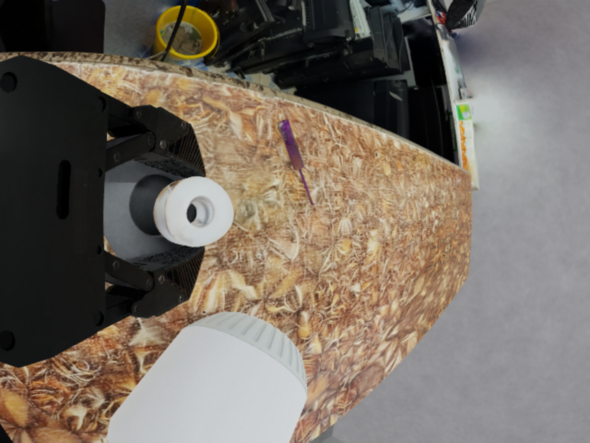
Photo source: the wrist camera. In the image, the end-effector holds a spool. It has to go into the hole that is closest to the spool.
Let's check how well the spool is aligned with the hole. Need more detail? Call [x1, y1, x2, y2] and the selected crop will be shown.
[90, 130, 270, 310]
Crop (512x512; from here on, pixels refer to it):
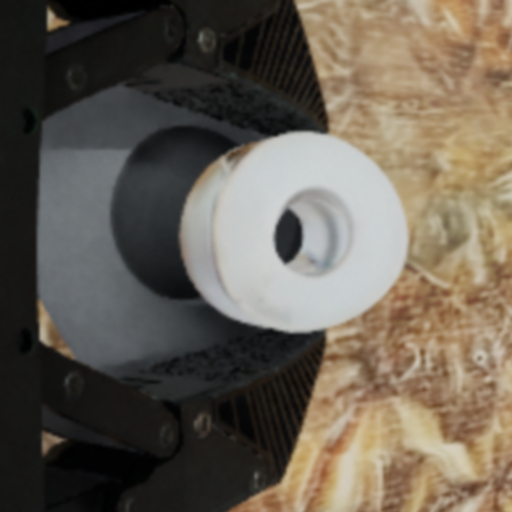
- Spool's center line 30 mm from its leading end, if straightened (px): [313, 237]
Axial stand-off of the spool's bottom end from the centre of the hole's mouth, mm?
Can't tell exactly from this far: probably 0 to 12 mm. A closer look would help.
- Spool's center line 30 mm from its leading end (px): [313, 237]
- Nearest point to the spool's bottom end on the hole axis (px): [210, 214]
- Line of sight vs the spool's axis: 20°
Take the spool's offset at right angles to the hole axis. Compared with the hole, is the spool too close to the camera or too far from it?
Too far
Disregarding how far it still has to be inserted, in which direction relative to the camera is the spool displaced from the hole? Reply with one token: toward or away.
away
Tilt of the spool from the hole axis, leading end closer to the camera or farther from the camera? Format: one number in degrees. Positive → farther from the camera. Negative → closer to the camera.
0
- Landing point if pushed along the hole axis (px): [268, 236]
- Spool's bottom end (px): [272, 236]
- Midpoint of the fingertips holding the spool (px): [314, 233]
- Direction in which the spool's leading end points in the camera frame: [-0.68, -0.03, 0.73]
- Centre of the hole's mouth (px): [206, 214]
